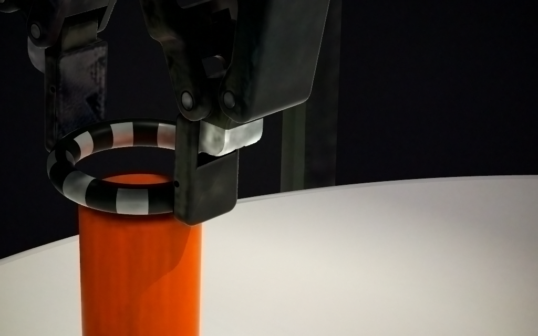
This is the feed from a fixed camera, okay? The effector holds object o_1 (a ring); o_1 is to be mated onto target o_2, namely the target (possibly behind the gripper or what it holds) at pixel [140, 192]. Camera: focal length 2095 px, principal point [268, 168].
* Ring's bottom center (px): [140, 178]
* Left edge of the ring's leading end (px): [51, 178]
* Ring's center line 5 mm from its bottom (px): [140, 164]
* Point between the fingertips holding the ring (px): [138, 194]
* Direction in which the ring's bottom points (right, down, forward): [-0.03, 0.91, 0.42]
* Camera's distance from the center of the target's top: 68.2 cm
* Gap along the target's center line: 5.2 mm
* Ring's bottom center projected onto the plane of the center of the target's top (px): [140, 193]
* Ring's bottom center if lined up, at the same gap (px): [140, 177]

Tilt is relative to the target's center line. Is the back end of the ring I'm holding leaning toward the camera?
Yes.

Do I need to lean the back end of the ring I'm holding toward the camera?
No.

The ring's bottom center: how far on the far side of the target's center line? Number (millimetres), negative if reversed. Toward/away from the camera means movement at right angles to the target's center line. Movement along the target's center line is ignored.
-0.7
